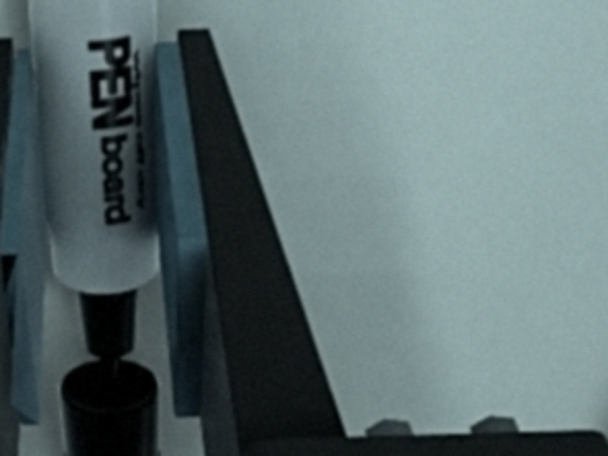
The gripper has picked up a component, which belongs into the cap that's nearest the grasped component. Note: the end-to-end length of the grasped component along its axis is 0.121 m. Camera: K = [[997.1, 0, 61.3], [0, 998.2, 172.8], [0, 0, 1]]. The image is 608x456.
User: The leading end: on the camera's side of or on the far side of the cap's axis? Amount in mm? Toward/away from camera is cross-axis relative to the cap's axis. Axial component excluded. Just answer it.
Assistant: 0.3 mm to the camera's side

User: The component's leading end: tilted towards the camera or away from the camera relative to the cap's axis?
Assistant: away

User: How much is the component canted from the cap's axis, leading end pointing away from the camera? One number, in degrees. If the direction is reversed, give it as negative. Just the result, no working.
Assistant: +5
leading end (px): (111, 375)
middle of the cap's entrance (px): (109, 384)
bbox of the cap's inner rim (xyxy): [66, 361, 151, 408]
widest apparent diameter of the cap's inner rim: 85 px
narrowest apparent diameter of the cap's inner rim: 47 px
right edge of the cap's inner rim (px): (152, 382)
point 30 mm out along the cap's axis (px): (101, 208)
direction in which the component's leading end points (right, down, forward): [0.06, 0.90, 0.43]
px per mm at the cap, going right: 6.3
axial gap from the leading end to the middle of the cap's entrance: 1.9 mm
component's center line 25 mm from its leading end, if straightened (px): (105, 229)
